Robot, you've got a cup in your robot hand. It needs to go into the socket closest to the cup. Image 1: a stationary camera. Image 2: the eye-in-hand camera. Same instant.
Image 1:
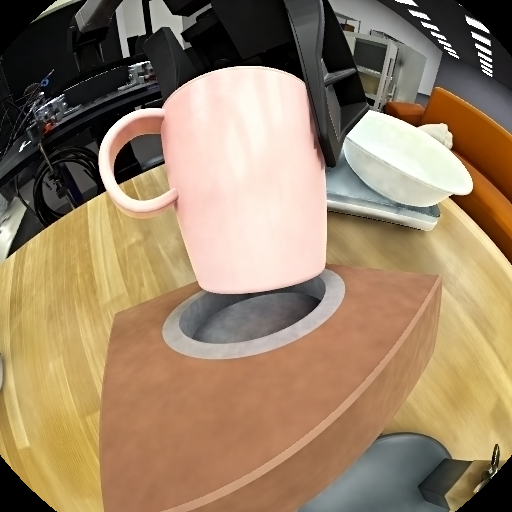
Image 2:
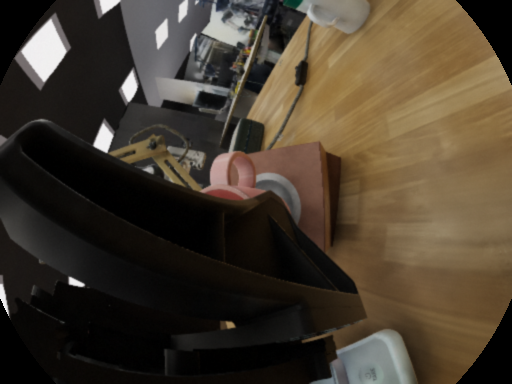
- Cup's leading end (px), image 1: [262, 276]
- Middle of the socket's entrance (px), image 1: [250, 298]
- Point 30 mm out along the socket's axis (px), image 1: [226, 216]
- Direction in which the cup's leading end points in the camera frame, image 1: [0.15, 0.98, 0.10]
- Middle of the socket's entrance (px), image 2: [265, 208]
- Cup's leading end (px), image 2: [266, 218]
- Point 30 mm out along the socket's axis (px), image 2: [248, 208]
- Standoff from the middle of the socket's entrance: 4.7 mm
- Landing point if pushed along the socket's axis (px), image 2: [268, 218]
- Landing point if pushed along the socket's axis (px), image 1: [265, 287]
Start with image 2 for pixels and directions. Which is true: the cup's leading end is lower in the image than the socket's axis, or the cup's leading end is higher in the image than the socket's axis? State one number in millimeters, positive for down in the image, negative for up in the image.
+8.7
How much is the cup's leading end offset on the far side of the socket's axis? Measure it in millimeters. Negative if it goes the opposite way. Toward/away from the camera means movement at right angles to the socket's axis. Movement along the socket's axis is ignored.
-2.8
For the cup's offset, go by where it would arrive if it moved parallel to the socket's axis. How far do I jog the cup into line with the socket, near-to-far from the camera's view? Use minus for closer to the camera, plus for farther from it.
+2.8 mm
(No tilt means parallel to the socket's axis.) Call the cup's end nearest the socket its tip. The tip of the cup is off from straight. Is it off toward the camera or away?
away
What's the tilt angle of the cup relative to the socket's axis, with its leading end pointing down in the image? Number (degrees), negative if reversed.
-9
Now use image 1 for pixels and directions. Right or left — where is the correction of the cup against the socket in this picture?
Left
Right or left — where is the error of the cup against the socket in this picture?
Right
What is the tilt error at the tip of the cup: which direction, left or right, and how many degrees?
Left, 6°
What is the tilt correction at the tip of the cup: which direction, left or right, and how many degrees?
Right, 6°
